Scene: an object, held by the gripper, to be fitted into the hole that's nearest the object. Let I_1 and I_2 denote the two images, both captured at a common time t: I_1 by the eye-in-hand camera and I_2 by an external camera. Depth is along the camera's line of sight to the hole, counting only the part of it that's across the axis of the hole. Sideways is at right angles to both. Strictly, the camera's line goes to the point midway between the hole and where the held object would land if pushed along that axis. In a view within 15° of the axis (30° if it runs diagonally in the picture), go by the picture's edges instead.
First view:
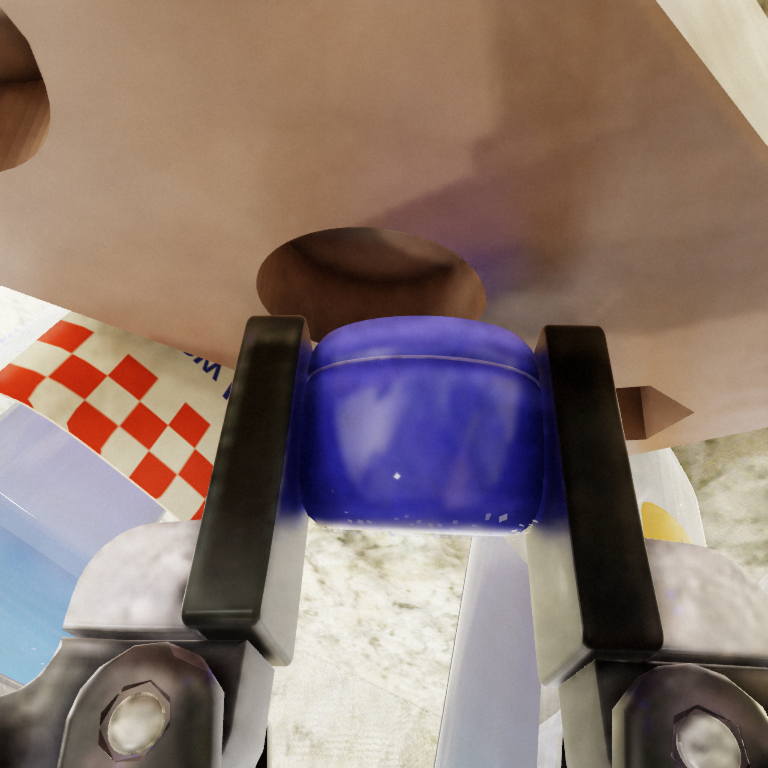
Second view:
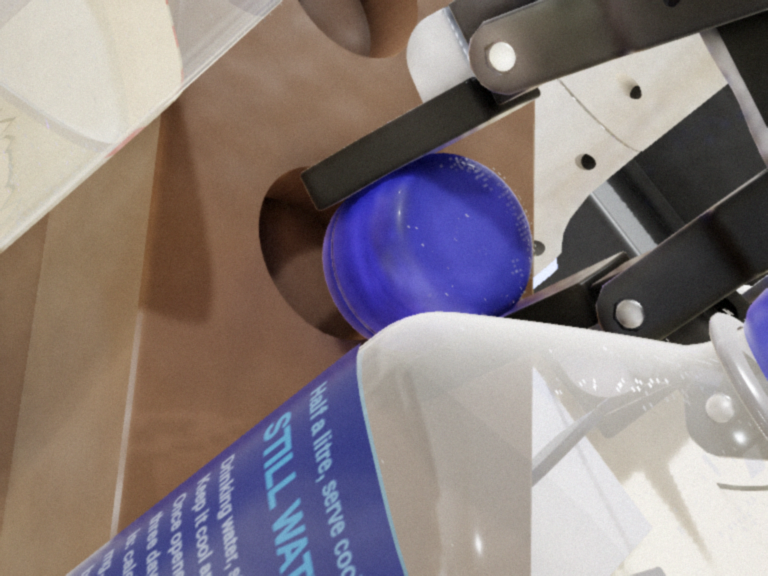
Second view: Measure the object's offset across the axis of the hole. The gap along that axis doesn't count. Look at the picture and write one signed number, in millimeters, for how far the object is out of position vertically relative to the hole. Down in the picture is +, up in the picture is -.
+8 mm
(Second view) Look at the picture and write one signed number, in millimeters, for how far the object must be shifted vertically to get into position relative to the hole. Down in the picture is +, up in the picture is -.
-8 mm
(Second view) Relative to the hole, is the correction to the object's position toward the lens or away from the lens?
Toward the lens
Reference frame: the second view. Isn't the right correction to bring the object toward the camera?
Yes
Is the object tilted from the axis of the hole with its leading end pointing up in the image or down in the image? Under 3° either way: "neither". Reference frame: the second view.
neither
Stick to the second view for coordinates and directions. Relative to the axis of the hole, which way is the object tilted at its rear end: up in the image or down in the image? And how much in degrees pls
Down, 1°
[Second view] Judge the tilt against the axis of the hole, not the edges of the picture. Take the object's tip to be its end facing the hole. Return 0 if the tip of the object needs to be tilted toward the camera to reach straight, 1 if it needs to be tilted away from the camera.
0
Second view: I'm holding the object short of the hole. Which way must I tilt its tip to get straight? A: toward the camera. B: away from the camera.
A
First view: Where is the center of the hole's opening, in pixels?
(371, 301)
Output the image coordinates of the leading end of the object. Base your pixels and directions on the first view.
(422, 351)
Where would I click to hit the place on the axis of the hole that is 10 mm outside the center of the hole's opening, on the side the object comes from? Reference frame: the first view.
(365, 364)
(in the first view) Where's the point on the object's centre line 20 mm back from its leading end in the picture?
(418, 505)
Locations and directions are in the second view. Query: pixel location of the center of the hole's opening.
(334, 253)
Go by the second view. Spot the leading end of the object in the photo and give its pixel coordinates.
(392, 271)
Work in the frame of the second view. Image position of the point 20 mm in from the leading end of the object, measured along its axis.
(458, 238)
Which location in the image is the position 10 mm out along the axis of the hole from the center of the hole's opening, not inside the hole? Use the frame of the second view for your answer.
(370, 232)
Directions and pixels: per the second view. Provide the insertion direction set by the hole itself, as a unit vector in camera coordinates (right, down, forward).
[-0.64, 0.34, 0.69]
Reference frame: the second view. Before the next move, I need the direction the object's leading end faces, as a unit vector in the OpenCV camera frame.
[-0.53, 0.26, 0.81]
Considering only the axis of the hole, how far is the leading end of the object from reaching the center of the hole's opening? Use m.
0.008 m
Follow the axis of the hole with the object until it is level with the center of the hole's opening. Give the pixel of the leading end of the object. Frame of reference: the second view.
(361, 288)
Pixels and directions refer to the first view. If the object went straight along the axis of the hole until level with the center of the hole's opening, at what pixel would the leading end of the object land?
(425, 297)
